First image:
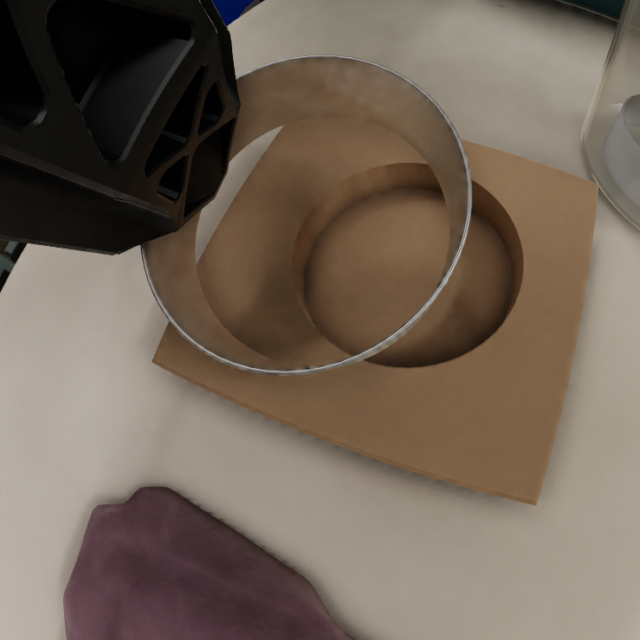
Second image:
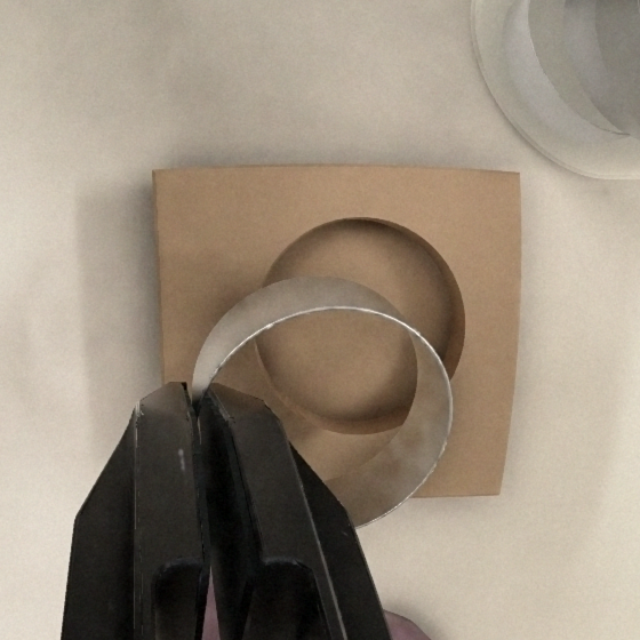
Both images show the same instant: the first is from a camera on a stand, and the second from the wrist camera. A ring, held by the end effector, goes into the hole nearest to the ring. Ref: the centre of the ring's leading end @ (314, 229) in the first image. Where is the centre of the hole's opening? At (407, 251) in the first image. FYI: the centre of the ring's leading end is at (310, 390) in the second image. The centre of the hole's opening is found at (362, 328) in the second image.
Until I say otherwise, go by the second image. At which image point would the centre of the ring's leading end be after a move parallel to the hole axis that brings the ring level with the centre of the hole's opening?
(304, 371)
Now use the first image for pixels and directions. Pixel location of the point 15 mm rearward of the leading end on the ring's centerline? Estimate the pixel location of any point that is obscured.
(294, 196)
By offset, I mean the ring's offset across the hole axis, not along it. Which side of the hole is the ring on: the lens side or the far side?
the lens side
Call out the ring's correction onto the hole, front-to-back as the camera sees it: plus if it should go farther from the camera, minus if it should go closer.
+1 mm
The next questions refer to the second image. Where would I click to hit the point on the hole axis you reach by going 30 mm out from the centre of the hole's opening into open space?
(389, 354)
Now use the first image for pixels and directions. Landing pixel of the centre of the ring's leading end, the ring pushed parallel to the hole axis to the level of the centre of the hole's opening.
(332, 273)
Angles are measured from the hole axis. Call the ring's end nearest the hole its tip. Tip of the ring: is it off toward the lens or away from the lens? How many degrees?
Away from the lens, 14.7°
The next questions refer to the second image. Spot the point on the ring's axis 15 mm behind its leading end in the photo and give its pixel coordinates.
(325, 429)
